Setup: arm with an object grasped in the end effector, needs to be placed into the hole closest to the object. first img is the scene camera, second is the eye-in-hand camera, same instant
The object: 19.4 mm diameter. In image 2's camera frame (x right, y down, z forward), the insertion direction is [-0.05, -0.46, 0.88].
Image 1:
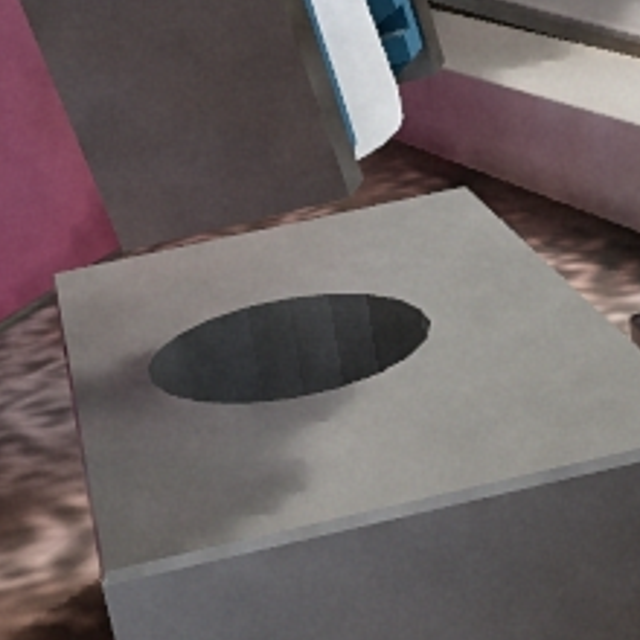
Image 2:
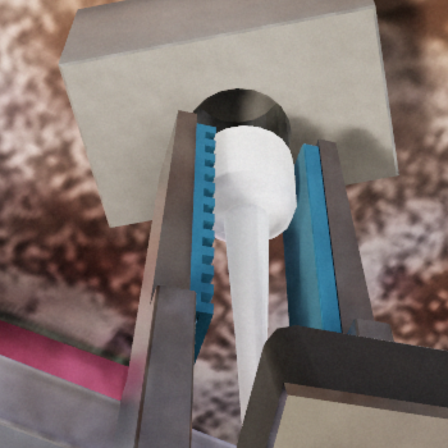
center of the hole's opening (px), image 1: (288, 344)
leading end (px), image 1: (281, 159)
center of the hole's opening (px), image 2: (238, 135)
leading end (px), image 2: (244, 163)
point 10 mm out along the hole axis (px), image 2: (239, 159)
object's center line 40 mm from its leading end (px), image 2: (250, 321)
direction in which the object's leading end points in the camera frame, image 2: [-0.05, -0.61, 0.79]
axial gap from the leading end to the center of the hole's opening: 14.9 mm
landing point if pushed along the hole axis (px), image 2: (242, 127)
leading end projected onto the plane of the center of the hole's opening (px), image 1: (313, 344)
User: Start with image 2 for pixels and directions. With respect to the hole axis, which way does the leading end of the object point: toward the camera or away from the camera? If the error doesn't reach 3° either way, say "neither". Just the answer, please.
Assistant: toward
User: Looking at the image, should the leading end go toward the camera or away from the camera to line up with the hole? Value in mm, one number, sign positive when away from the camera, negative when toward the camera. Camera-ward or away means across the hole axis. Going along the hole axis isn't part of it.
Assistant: 2.0
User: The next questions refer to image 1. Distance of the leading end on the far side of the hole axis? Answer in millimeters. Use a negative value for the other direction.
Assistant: -0.9
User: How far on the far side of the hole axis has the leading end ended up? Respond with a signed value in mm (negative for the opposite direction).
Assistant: -0.9
